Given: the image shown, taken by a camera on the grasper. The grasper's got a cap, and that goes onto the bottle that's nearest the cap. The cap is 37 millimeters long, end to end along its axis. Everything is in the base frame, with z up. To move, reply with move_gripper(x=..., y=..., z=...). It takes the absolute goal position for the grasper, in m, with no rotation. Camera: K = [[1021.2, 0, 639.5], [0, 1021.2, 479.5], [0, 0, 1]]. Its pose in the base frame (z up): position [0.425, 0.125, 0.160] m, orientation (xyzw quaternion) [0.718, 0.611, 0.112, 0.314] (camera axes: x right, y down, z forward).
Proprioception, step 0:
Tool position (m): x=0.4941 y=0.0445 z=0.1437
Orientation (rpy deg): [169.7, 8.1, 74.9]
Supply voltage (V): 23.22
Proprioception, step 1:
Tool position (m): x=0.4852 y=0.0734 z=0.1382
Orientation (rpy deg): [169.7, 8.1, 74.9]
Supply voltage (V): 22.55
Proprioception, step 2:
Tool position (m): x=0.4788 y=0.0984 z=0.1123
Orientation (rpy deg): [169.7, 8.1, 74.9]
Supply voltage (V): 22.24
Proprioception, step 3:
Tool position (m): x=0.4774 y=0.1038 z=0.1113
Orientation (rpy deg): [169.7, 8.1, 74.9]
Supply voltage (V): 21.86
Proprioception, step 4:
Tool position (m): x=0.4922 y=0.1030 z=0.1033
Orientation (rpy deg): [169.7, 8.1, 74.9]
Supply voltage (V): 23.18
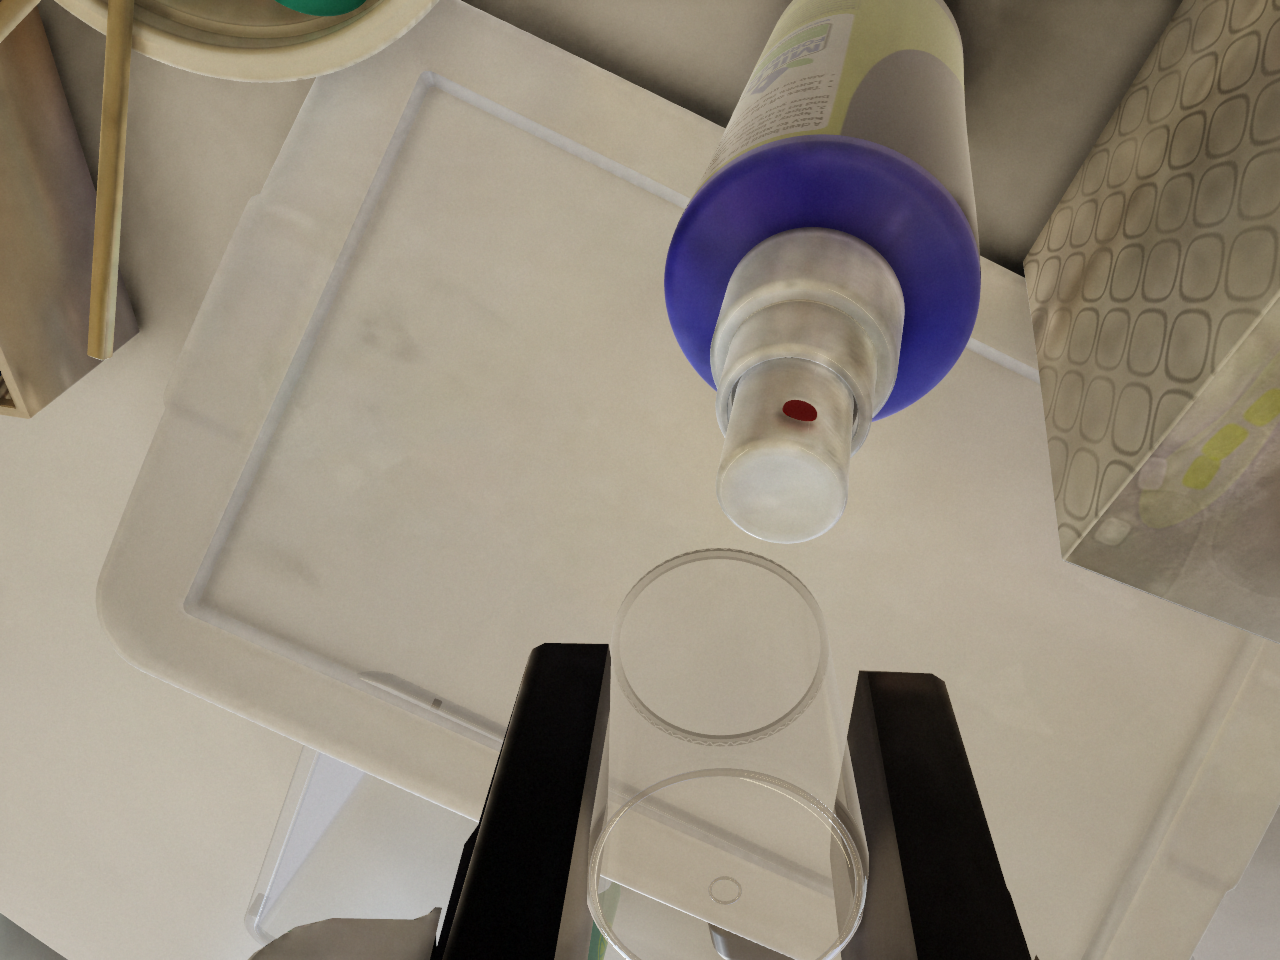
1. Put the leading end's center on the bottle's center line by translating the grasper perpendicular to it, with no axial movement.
move_gripper(x=0.4897, y=0.1071, z=0.1033)
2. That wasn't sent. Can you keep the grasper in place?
move_gripper(x=0.4922, y=0.1030, z=0.1033)
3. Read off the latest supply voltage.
23.18 V
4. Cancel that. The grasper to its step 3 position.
move_gripper(x=0.4774, y=0.1038, z=0.1113)
